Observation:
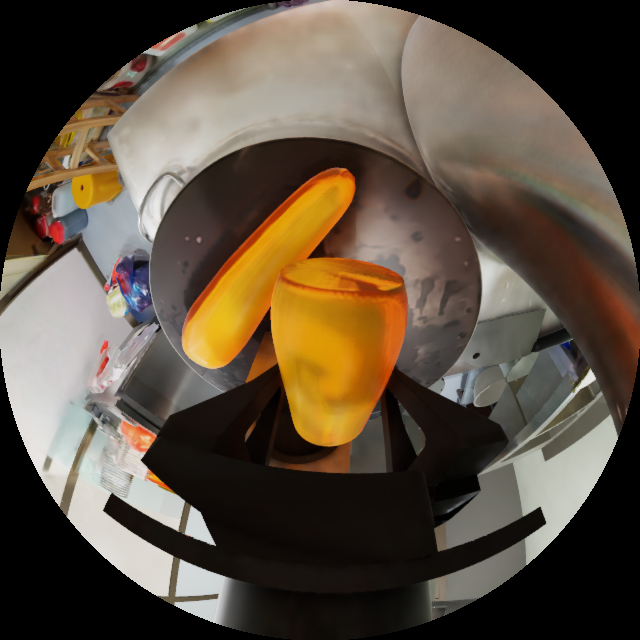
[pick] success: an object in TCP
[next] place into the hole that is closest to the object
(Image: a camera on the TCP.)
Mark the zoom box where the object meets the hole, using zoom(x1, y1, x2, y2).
zoom(210, 240, 490, 520)
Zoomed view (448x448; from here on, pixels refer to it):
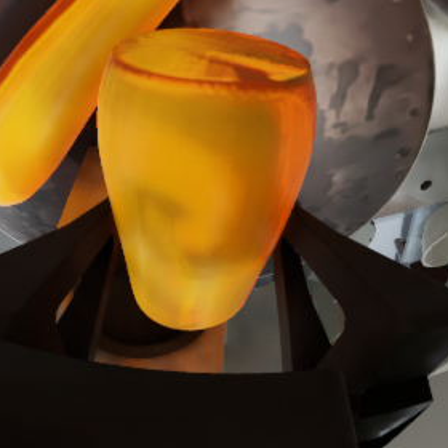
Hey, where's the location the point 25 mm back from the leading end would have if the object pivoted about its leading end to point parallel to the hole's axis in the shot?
[195, 256]
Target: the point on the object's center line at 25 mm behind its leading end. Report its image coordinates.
[196, 245]
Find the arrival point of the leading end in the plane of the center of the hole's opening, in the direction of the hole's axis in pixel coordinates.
[190, 297]
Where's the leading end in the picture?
[191, 286]
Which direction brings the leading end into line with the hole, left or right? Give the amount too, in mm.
19.3 mm left
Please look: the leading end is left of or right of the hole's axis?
right
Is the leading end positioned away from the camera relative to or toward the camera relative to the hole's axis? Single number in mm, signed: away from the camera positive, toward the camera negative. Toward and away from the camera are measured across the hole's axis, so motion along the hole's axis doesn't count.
-1.0
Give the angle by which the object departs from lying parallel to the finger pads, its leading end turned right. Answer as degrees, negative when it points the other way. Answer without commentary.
1
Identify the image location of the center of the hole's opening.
[144, 296]
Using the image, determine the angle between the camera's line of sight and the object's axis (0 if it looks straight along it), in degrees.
35
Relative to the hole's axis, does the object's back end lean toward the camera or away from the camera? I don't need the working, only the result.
away
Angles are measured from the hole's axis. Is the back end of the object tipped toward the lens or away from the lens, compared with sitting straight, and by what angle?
Away from the lens, 11°
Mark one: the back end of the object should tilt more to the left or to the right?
left
